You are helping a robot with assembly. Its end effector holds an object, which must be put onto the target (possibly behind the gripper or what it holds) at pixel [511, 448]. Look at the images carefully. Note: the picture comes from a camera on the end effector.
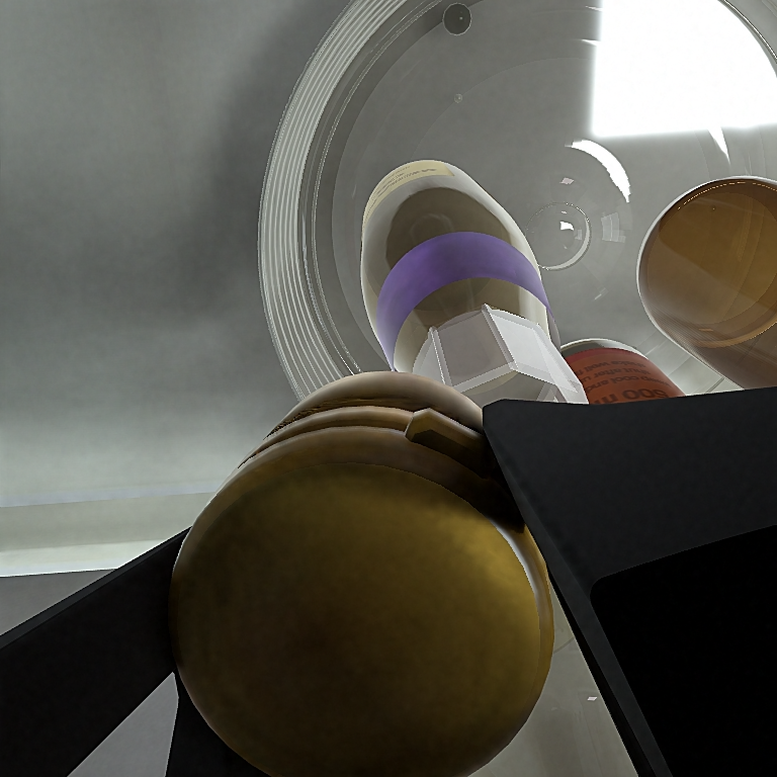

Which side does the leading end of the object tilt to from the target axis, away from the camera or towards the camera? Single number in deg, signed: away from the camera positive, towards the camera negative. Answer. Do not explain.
+12
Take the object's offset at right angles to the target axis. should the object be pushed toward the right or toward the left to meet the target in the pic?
toward the right
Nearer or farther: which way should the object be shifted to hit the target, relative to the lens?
Farther
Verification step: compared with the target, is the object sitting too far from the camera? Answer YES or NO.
NO
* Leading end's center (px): (388, 498)
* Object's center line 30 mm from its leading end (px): (359, 619)
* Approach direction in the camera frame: [-0.02, -0.39, 0.92]
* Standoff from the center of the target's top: 17.7 mm
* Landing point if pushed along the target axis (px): (386, 436)
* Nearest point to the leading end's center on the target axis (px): (535, 511)
